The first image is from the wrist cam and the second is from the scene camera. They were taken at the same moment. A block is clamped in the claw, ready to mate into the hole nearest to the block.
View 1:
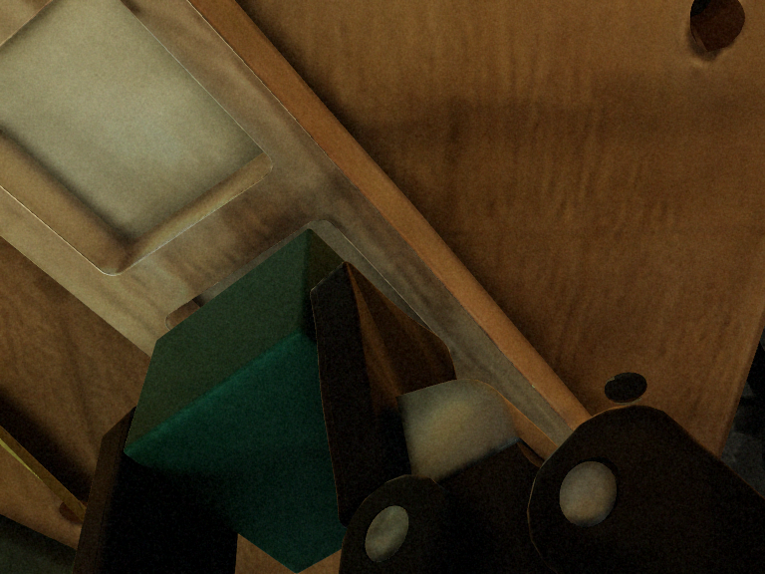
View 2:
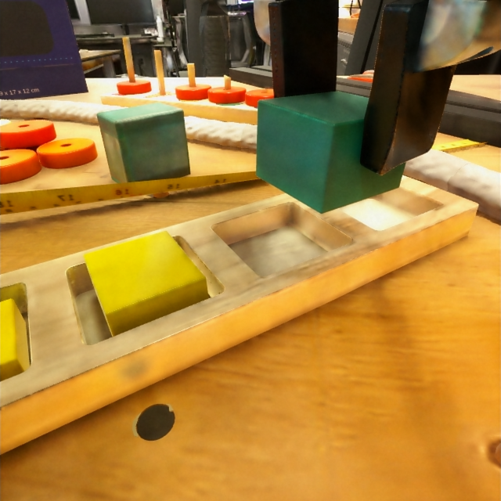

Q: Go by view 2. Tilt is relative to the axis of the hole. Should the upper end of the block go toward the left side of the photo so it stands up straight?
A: Yes
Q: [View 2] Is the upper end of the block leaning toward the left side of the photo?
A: No
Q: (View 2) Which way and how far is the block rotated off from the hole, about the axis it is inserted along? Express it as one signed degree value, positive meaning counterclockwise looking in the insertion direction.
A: +3°
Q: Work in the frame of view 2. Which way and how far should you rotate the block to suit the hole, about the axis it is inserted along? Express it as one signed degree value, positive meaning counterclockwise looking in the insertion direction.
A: -3°
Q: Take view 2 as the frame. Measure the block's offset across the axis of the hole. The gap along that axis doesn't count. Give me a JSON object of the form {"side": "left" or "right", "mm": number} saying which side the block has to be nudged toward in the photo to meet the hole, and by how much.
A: {"side": "left", "mm": 14.6}
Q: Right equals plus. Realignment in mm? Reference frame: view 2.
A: -14.6 mm
